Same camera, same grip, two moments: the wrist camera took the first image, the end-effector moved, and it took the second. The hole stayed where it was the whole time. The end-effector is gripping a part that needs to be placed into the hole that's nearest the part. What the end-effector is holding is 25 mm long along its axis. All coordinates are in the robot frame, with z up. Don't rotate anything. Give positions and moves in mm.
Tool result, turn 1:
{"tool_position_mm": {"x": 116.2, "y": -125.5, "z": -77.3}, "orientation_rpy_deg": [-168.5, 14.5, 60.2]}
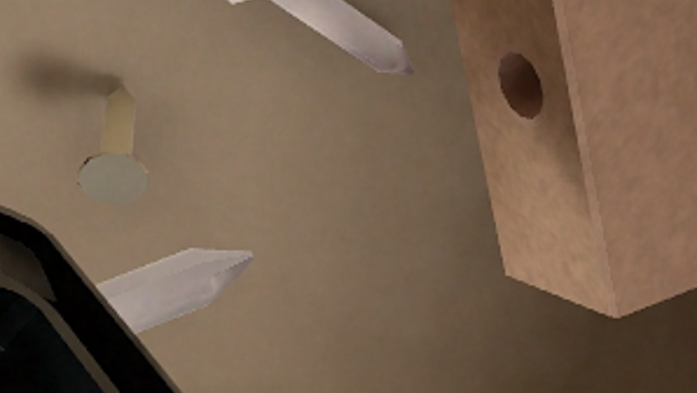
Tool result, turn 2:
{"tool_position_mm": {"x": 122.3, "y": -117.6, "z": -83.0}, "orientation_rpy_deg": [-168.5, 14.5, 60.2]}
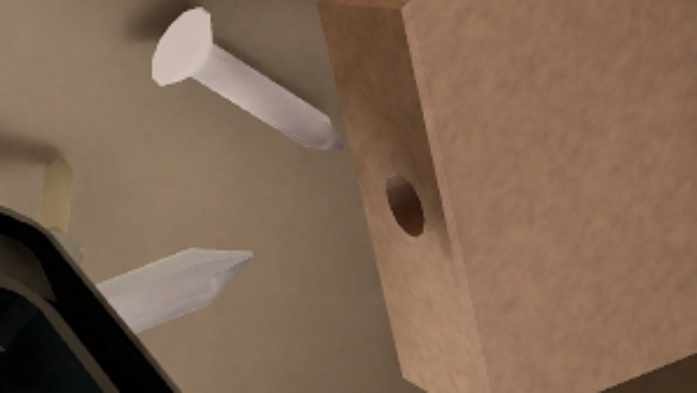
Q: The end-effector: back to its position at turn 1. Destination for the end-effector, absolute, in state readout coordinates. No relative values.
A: {"x": 116.2, "y": -125.5, "z": -77.3}
